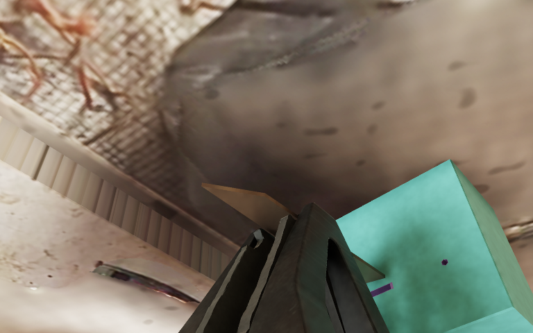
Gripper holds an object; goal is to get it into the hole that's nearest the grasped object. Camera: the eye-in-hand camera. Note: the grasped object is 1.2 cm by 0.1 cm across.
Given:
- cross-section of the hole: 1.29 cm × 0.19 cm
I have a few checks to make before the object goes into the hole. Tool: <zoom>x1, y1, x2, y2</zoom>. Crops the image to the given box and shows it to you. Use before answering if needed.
<zoom>330, 233, 430, 333</zoom>
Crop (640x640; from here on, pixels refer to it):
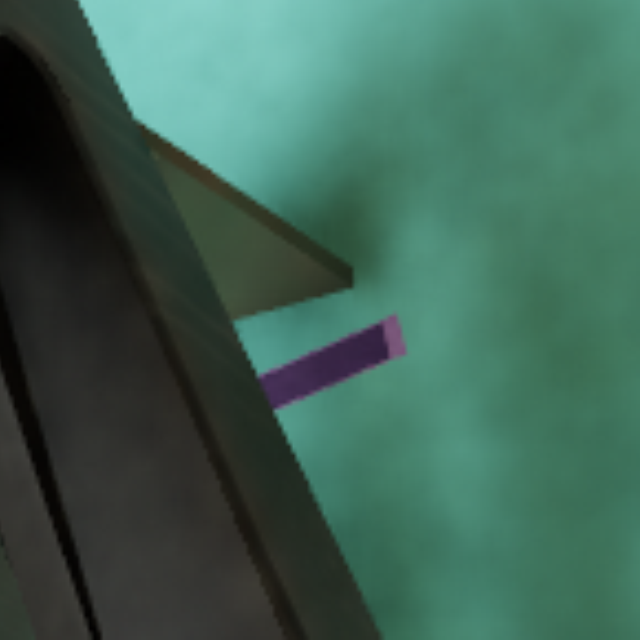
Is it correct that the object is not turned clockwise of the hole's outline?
No
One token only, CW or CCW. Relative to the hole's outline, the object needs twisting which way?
CCW
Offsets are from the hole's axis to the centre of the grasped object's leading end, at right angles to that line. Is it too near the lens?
No
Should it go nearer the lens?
Yes
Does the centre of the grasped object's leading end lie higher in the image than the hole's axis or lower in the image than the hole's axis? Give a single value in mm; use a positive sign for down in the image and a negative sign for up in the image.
-2.5
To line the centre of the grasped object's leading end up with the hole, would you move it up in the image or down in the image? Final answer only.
down
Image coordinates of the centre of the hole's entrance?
(267, 392)
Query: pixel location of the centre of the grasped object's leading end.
(243, 308)
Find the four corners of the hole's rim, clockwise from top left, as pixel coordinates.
(150, 426), (381, 322), (390, 358), (156, 461)
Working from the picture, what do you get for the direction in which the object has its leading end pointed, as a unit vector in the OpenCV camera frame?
[0.66, 0.49, 0.57]
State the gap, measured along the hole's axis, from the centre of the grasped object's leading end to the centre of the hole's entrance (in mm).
1.6
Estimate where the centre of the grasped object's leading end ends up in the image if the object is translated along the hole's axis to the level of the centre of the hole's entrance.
(261, 322)
